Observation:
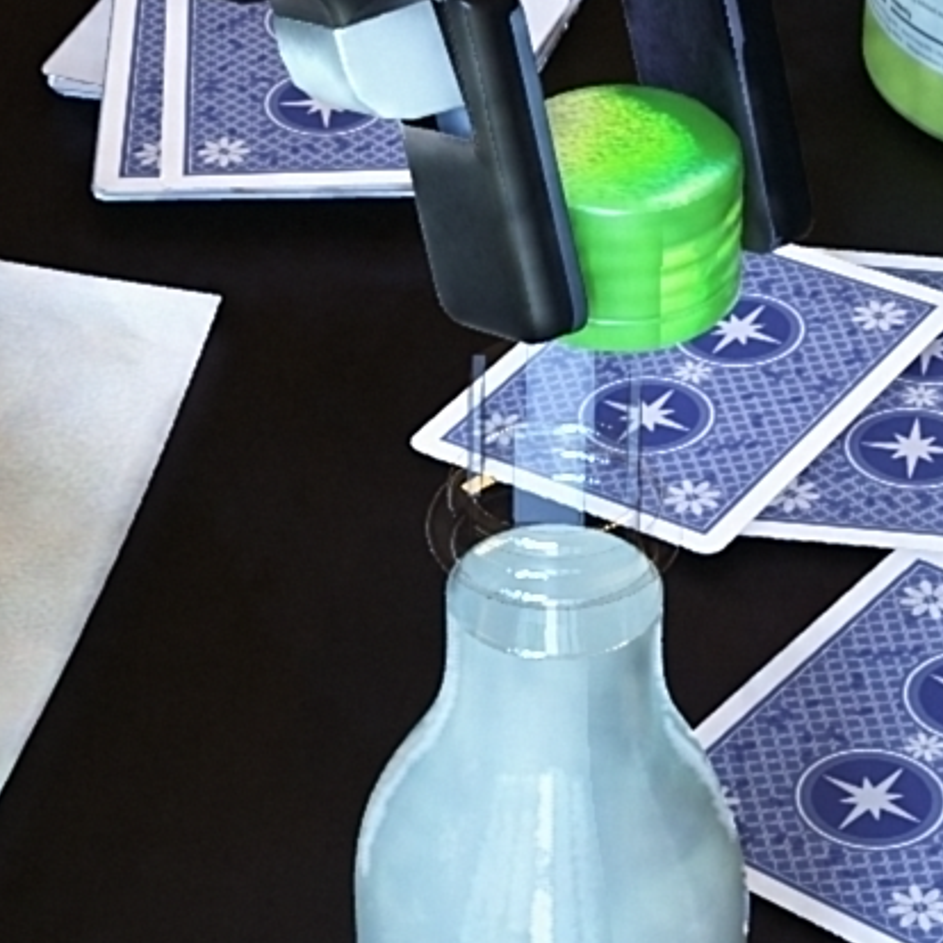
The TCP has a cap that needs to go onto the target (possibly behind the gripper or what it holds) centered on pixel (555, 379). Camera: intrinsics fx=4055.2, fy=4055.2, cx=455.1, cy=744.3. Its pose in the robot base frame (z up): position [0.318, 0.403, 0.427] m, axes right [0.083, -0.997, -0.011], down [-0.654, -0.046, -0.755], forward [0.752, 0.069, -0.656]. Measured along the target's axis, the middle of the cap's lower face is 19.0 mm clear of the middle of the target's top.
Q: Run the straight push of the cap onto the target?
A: Not yet. Move the cap 7 mm left and 9 mm farther from the camera. Then push it straight on.
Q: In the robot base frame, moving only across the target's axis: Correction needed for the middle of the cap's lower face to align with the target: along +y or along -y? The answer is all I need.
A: +y
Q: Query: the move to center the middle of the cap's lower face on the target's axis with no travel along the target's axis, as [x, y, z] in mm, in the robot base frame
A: [8.5, 7.3, 0.0]
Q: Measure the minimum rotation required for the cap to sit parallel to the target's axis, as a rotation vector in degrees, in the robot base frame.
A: [0, -1, 0]
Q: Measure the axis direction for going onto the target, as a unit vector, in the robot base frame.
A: [0.00, 0.00, -1.00]
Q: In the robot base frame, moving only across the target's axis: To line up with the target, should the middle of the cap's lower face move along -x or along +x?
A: +x
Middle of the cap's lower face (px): (620, 284)
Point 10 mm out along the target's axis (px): (556, 305)
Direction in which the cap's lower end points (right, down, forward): [0.02, 0.76, 0.65]
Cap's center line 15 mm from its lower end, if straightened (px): (622, 165)
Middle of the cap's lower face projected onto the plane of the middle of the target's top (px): (617, 427)
